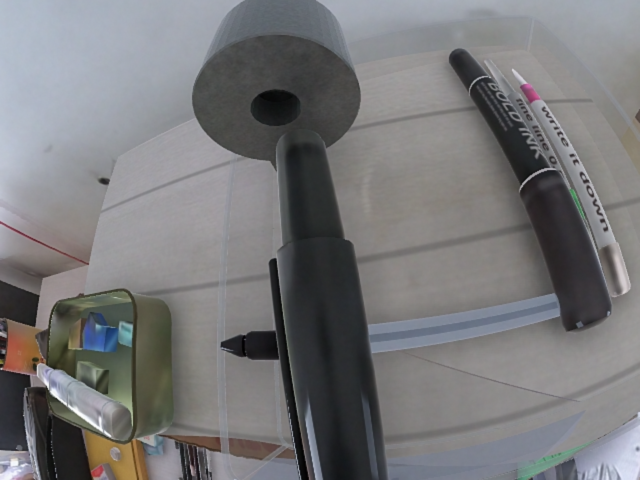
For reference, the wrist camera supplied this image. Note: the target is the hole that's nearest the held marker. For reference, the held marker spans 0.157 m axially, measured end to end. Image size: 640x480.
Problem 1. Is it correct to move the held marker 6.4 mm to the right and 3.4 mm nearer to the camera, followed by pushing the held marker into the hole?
Not yet. That move goes the wrong way. Tilt the held marker's tail end 4 degrees to the left and 3 degrees nearer to the camera, pivoting on its leading end. Shift the held marker 6.4 mm to the left and 3.4 mm nearer to the camera. Then guide it straight in.
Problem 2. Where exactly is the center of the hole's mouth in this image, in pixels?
(275, 108)
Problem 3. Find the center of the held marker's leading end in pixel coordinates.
(299, 140)
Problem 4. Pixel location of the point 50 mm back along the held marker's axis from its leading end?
(326, 333)
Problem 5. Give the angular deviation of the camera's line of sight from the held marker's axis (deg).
49 degrees
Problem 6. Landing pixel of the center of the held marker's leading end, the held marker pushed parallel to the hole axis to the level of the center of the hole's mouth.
(298, 116)
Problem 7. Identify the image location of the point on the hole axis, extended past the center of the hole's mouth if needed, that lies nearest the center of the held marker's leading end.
(275, 131)
